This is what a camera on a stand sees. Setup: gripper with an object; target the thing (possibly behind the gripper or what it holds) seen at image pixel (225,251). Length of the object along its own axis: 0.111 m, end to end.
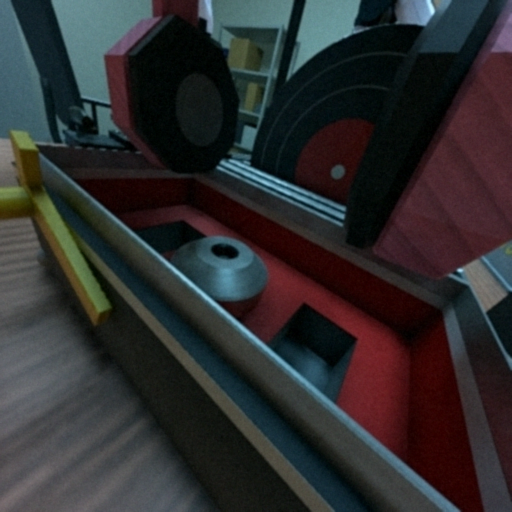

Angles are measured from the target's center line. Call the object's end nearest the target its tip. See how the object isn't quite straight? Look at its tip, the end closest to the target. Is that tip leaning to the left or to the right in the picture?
Right

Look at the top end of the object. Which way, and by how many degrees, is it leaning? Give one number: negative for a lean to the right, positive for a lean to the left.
+4°

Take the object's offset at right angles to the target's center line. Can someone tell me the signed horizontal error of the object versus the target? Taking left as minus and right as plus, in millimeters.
+7.2 mm

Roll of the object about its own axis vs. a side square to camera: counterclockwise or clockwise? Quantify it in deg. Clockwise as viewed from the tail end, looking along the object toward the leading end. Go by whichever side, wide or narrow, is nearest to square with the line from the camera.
Clockwise, 33°

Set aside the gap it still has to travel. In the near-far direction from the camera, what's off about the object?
It's too far from the camera.

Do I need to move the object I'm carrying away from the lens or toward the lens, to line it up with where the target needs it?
I need to move it toward the lens.

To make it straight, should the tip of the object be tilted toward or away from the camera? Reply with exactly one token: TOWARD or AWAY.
AWAY

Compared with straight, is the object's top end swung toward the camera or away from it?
The top end is swung away from the camera.

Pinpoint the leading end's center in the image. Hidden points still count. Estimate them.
(258,197)

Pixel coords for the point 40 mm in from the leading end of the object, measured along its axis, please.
(288,44)

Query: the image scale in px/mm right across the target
2.7

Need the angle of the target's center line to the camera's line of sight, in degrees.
58°

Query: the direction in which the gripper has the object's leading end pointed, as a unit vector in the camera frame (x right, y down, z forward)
[-0.19, 0.85, 0.50]

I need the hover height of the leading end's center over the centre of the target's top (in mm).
20.9 mm

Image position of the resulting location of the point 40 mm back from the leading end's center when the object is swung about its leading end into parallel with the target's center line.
(299,46)

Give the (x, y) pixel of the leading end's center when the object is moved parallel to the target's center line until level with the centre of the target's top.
(245,246)
